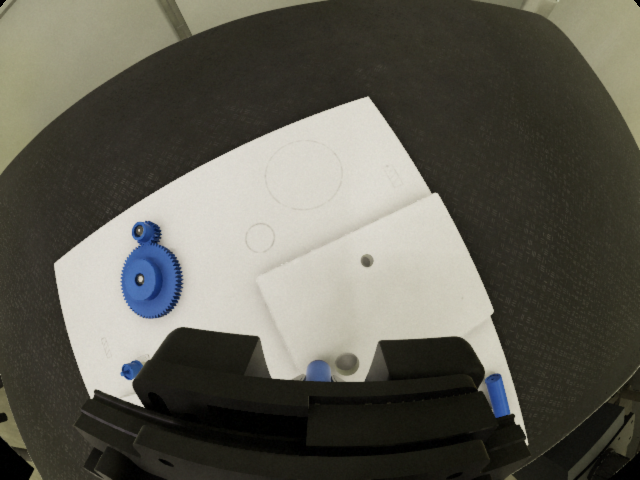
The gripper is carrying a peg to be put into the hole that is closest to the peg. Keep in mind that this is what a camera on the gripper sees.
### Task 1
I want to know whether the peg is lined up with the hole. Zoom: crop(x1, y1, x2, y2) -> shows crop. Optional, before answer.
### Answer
crop(260, 310, 390, 440)
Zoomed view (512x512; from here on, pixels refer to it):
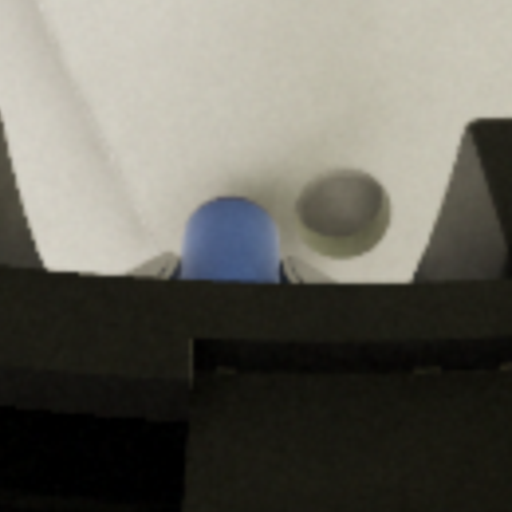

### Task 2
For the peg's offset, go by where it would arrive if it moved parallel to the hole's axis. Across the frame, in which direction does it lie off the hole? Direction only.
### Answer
left

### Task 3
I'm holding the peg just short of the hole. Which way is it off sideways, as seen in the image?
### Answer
Left.
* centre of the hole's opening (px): [343, 214]

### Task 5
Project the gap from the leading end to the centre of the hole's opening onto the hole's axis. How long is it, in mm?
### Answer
Unclear at this size: probably 3 to 24 mm. A closer look would help.
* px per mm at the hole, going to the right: 5.8
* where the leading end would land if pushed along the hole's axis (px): [231, 228]

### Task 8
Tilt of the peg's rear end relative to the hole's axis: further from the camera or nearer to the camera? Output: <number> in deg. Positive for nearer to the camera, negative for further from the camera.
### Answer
-7

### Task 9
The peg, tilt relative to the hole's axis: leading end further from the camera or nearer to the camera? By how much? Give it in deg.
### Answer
7° nearer
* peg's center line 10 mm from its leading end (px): [229, 262]
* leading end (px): [230, 238]
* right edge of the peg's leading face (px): [278, 233]
